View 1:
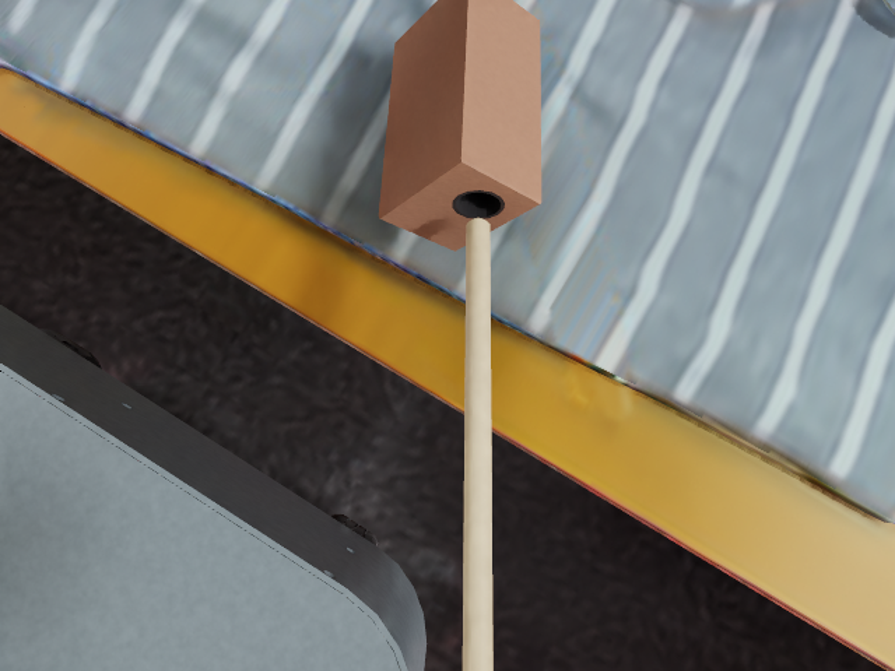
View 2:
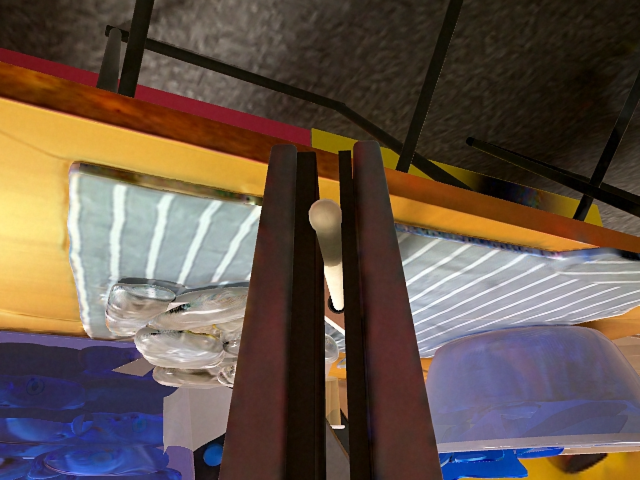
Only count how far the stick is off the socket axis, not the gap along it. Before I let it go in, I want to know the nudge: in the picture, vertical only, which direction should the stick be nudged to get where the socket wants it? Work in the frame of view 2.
Up
